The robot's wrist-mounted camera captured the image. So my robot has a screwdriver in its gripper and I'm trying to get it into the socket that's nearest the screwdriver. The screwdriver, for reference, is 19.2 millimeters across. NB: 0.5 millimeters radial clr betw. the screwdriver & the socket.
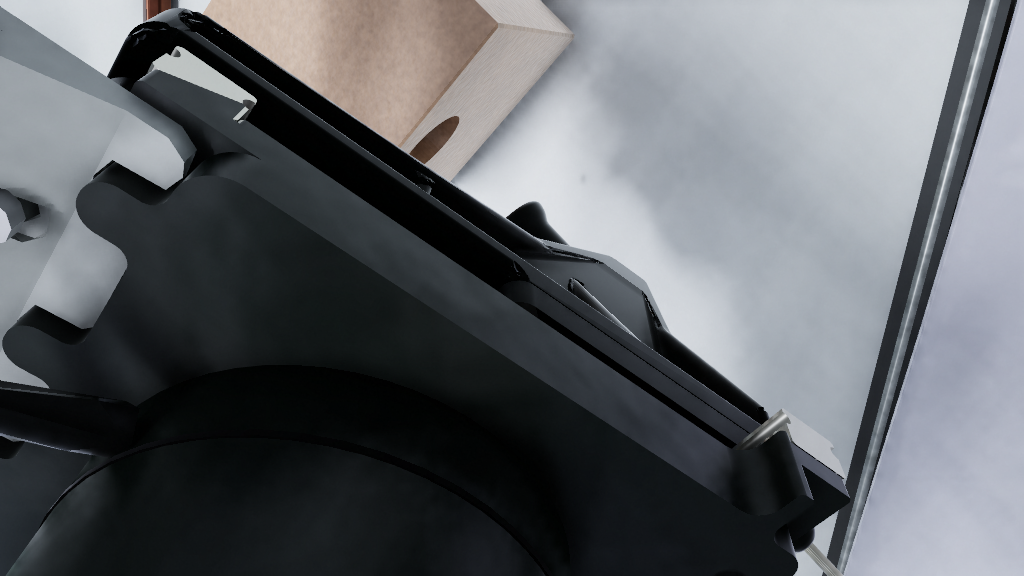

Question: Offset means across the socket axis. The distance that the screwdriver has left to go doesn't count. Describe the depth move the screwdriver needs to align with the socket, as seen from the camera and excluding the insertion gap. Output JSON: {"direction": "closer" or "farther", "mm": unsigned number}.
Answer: {"direction": "farther", "mm": 6}

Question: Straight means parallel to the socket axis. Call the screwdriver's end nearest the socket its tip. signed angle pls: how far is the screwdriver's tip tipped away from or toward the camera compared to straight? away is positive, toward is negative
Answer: +4°

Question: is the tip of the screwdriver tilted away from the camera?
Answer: yes
